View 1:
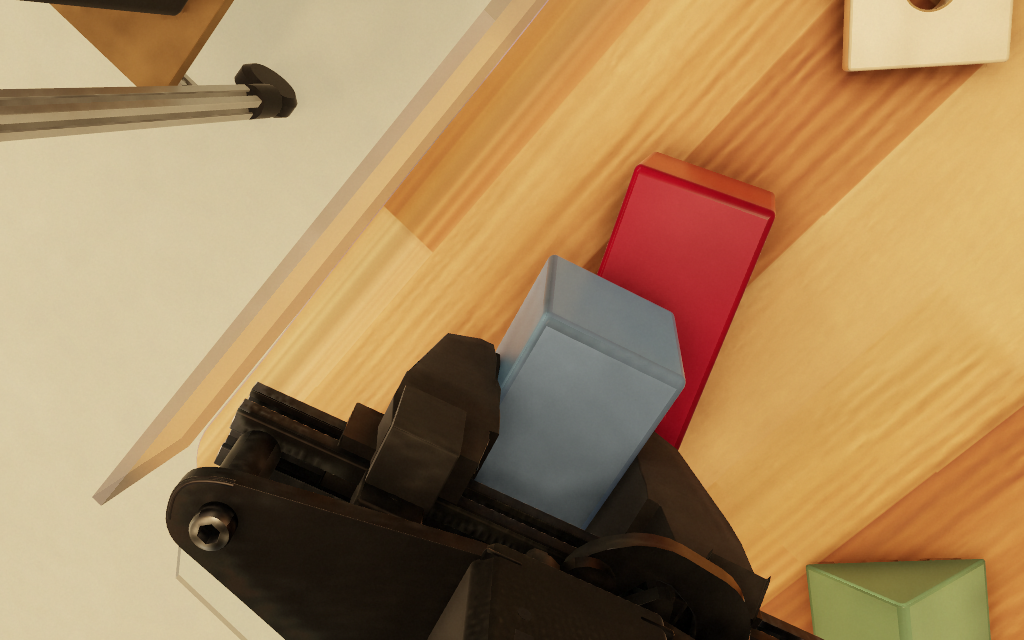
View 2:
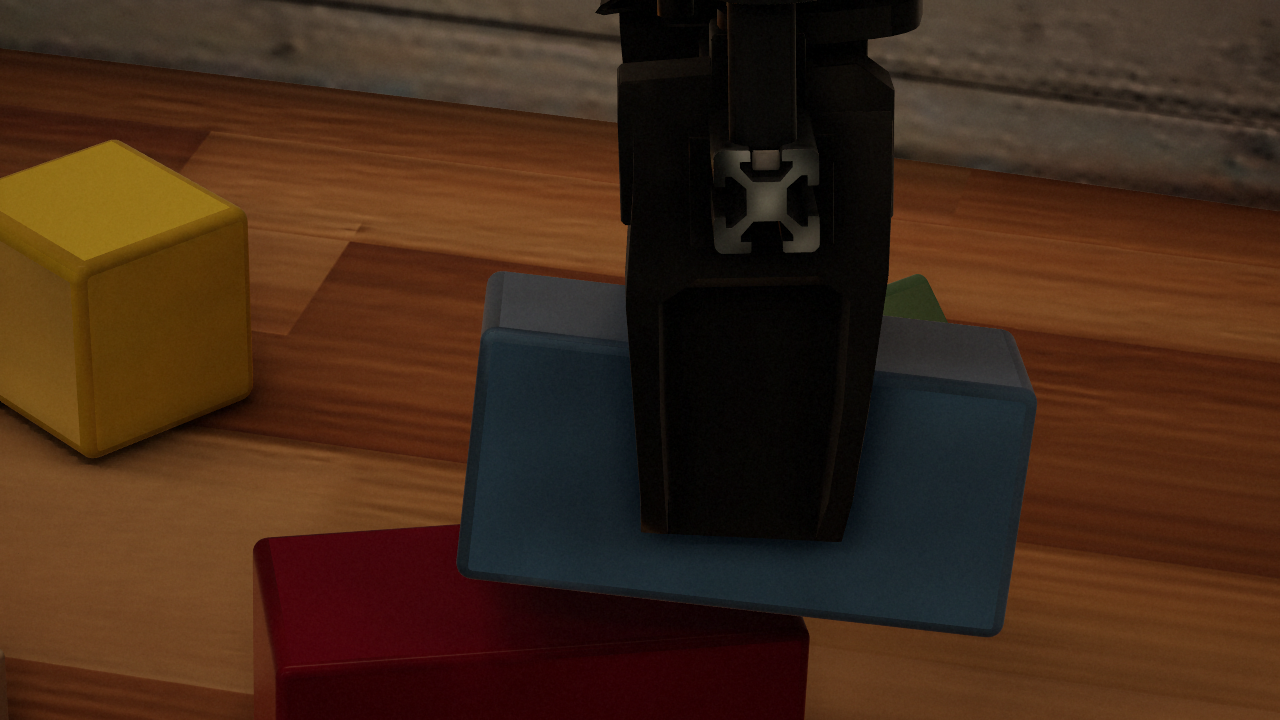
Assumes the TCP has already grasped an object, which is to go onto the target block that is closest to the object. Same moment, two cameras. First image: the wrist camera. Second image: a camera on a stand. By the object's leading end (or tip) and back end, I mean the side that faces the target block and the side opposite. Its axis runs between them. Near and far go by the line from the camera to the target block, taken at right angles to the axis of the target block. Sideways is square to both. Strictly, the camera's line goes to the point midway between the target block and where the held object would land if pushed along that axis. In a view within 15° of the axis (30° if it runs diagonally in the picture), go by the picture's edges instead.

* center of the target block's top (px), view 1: (652, 326)
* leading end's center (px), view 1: (544, 396)
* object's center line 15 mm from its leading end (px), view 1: (539, 437)
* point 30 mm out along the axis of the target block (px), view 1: (633, 369)
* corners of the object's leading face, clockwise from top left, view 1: (552, 249), (676, 311), (537, 522), (426, 471)
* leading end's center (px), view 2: (725, 572)
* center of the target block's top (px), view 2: (527, 581)
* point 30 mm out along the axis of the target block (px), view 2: (528, 350)
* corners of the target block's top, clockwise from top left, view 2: (250, 534), (760, 496), (812, 629), (275, 672)
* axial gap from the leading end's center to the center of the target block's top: 8.8 mm
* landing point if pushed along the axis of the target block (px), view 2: (723, 640)
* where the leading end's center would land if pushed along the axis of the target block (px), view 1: (553, 383)

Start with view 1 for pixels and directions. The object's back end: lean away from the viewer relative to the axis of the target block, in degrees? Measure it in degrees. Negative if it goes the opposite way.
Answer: 6

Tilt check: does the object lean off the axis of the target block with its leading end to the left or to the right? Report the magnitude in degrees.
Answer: 14° left

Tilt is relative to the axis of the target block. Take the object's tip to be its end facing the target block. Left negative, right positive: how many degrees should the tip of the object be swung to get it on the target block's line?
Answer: 14°

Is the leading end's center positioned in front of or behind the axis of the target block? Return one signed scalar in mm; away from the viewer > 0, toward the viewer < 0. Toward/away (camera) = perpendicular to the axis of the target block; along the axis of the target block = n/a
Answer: 21.9

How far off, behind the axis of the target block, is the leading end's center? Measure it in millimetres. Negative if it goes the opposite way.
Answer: 21.9

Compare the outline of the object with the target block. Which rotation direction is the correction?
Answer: Counterclockwise

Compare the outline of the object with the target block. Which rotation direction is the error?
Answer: Clockwise

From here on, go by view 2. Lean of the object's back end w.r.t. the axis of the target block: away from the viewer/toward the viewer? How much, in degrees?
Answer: 14° away

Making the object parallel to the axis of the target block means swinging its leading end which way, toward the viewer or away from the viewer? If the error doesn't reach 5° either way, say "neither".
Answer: away
